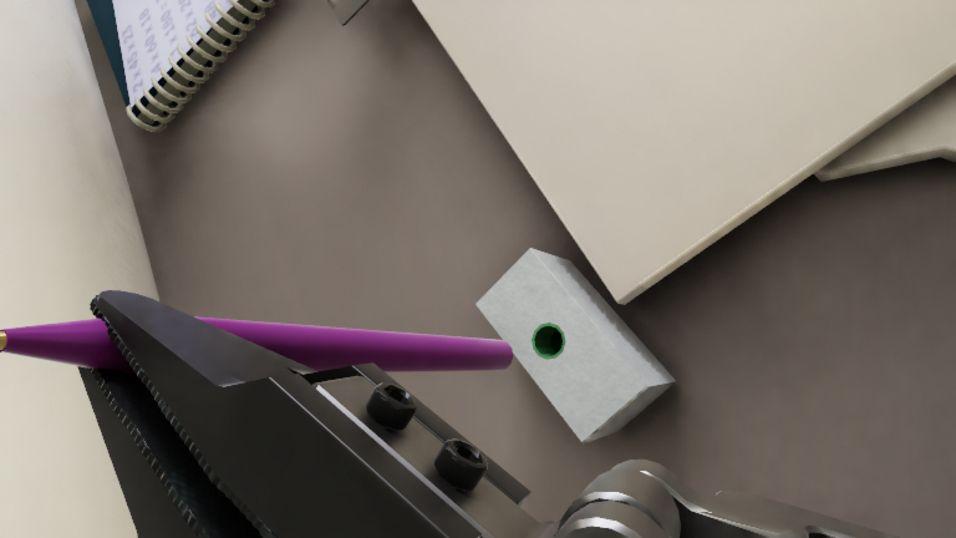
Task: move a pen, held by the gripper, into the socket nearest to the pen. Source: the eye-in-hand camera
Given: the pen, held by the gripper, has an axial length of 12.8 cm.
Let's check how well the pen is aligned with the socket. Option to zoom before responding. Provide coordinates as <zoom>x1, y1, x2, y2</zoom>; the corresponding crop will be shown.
<zoom>440, 260, 610, 430</zoom>
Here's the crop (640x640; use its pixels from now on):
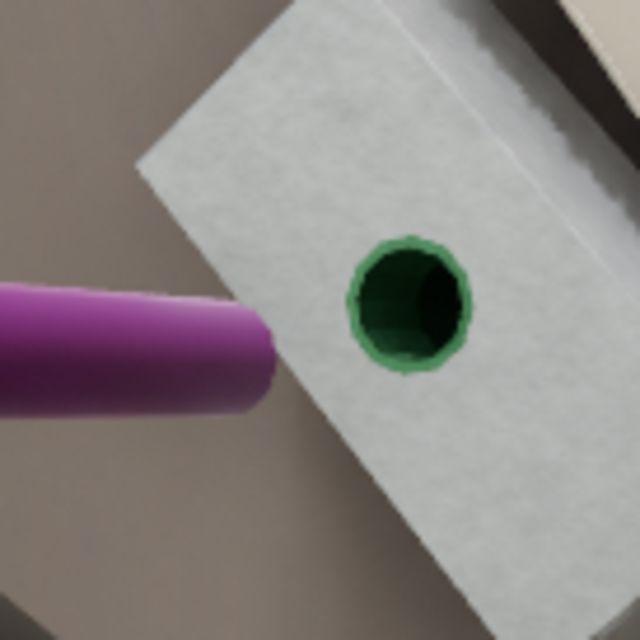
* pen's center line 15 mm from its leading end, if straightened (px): [126, 360]
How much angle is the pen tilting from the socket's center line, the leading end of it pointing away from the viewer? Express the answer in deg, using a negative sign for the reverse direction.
0
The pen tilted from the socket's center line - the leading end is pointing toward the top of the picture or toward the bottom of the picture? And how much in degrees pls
1° down
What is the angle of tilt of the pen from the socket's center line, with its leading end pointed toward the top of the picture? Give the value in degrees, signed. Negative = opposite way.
-1
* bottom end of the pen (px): [225, 358]
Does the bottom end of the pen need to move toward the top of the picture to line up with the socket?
yes
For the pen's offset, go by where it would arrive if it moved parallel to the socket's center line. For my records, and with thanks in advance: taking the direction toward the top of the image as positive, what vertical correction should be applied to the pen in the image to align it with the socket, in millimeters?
+4.3 mm
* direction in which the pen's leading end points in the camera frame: [0.48, 0.13, 0.87]
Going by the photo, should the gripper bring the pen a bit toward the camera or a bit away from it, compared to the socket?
A bit toward the camera, 1.9 mm.
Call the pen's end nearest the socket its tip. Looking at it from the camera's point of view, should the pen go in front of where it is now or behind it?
front
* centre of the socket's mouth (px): [409, 305]
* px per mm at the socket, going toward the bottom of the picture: 11.9
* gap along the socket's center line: 30.4 mm
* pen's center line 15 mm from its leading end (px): [128, 355]
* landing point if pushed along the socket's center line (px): [388, 355]
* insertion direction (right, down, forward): [0.49, 0.11, 0.87]
